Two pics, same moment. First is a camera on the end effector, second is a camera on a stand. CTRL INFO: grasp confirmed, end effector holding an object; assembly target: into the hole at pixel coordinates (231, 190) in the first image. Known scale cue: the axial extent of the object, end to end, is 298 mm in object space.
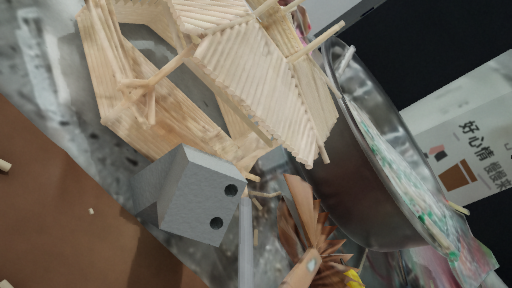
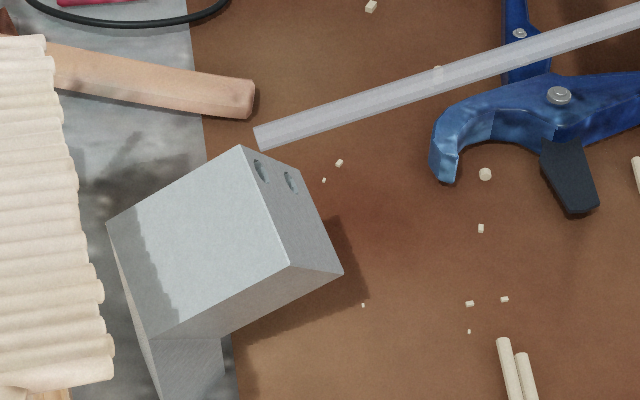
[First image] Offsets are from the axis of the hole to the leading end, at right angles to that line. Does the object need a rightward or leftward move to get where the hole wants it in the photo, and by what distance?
Leftward, 7.9 mm
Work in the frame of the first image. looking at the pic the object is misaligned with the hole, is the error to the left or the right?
to the right
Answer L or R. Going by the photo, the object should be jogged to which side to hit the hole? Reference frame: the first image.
L
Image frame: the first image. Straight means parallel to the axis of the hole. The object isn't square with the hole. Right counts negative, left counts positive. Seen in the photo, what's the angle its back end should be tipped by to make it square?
-13°
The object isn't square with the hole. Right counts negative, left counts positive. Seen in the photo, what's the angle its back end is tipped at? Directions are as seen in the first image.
13°
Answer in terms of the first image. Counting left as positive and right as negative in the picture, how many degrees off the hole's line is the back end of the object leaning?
13°
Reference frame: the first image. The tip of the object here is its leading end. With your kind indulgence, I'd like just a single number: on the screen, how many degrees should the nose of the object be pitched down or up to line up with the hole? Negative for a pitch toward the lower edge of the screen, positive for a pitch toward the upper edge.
-15°
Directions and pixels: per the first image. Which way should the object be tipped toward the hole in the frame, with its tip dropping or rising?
dropping
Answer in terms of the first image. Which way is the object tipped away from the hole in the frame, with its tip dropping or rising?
rising
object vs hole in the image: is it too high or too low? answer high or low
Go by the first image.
low
